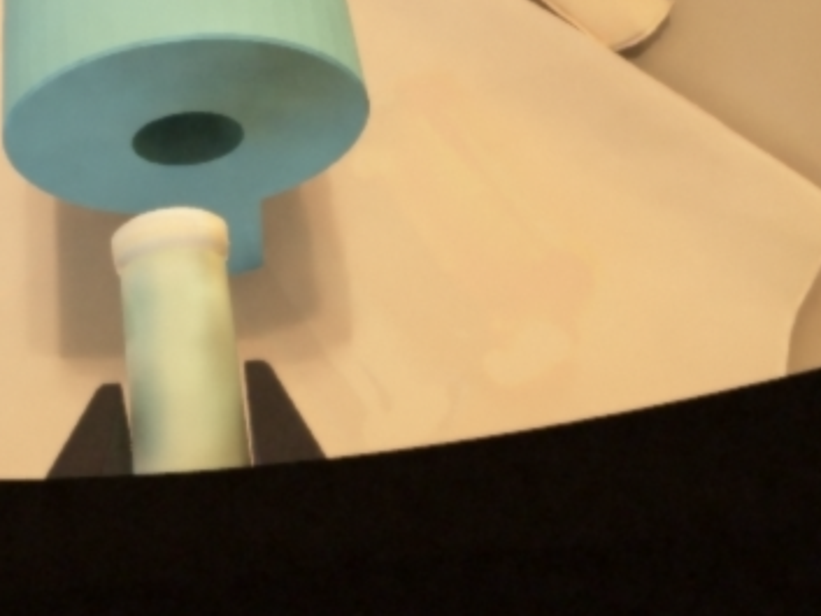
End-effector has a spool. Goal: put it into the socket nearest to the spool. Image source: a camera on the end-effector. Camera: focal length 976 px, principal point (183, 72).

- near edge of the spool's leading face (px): (165, 205)

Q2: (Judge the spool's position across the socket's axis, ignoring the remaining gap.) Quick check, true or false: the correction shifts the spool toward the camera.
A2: False

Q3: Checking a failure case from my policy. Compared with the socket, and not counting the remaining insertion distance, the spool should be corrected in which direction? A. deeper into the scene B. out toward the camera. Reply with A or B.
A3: A
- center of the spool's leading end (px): (168, 229)
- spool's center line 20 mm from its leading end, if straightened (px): (180, 356)
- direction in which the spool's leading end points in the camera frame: [-0.10, -0.84, 0.54]
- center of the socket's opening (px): (187, 140)
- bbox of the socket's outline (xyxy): [131, 111, 243, 165]
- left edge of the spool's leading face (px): (111, 236)
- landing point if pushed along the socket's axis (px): (160, 136)
